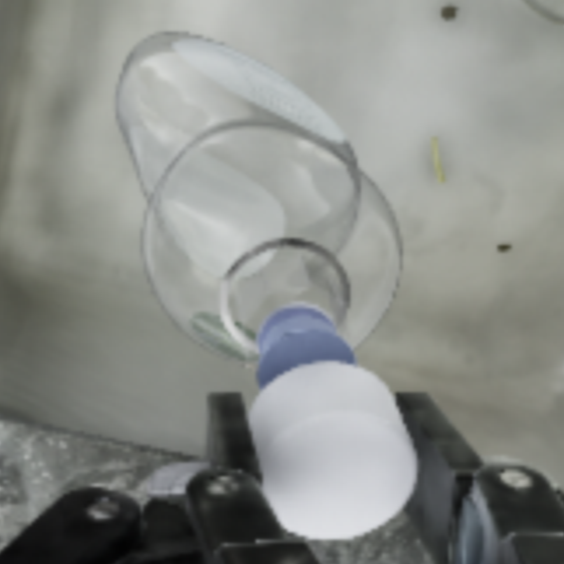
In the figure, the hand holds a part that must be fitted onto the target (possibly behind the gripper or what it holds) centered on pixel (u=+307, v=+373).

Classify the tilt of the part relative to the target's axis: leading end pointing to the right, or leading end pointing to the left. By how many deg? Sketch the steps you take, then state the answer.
Leading end at (321, 425)
10 mm back along its center line: (330, 456)
If it were straight, that would be at (330, 455)
The difference has a component of 0.0 px to the left
At about 5.05 px/mm, that's 0.0 / 5.05 = 0.0 mm
Its back end leans asin(0.0 / 10) = 0° that way
So: 0°
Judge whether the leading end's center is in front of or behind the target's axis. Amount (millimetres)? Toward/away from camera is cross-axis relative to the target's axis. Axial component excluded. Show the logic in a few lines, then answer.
Leading end at (321, 425), target at (307, 373)
Gap along the axis ≈ 1.7 mm
Pushed straight on, it lands at (319, 421)
Its miss has a component of 48.7 px away from the viewer
Scale that way ≈ 3.95 px/mm
Offset = 48.7 / 3.95 = 12.3 mm
So: behind, 12.3 mm
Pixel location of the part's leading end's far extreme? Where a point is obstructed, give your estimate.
(338, 481)
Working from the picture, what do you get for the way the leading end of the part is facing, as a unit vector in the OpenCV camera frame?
[-0.05, -0.46, 0.89]
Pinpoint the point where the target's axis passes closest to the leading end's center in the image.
(308, 378)
